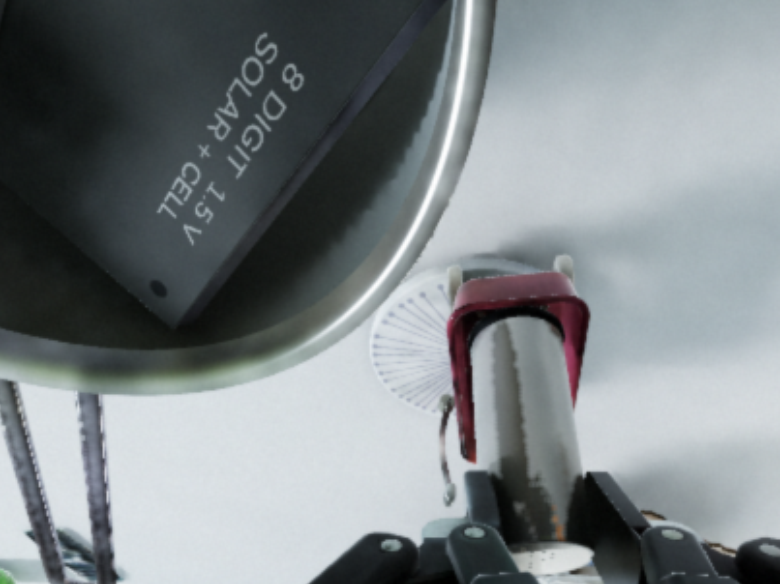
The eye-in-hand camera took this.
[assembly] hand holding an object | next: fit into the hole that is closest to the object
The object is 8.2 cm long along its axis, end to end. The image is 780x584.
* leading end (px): (515, 338)
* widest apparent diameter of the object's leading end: 97 px
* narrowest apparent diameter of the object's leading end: 62 px
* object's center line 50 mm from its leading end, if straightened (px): (527, 455)
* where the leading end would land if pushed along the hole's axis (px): (515, 335)
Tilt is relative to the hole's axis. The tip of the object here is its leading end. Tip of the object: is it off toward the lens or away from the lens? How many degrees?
Toward the lens, 4.5°
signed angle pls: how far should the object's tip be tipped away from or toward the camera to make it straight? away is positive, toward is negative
+4.5°
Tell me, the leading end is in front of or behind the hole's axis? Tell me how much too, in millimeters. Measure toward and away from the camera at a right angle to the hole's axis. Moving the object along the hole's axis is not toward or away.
in front, 35.0 mm
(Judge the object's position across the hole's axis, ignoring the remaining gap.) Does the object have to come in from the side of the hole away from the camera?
No
